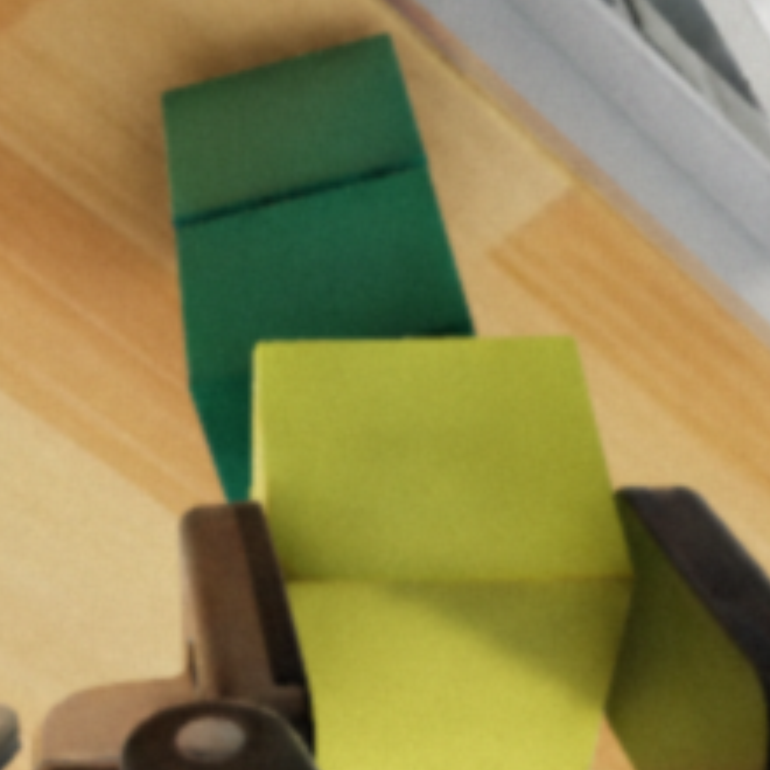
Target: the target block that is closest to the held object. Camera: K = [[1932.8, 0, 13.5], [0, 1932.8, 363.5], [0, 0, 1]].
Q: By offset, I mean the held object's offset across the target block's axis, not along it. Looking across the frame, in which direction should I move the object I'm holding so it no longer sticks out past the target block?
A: To the left.

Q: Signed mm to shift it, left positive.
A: 4.8 mm

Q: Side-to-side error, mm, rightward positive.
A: 4.8 mm

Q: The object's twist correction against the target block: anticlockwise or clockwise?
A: The twist correction is anticlockwise.

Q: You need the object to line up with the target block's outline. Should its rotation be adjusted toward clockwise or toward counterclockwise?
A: It should be adjusted toward counterclockwise.

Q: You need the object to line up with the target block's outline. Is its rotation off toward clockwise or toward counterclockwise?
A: It's off toward clockwise.

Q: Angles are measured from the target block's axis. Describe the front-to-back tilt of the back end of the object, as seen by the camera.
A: Leaning away from the camera

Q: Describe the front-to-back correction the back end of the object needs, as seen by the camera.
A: Leaning toward the camera

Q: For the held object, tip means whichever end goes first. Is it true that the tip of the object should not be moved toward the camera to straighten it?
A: Yes

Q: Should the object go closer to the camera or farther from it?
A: Farther

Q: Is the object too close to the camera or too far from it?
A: Too close

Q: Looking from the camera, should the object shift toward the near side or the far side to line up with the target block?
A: Far side

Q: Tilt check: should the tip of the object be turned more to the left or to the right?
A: left

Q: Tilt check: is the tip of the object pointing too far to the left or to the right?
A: right

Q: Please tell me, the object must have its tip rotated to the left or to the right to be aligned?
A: To the left.
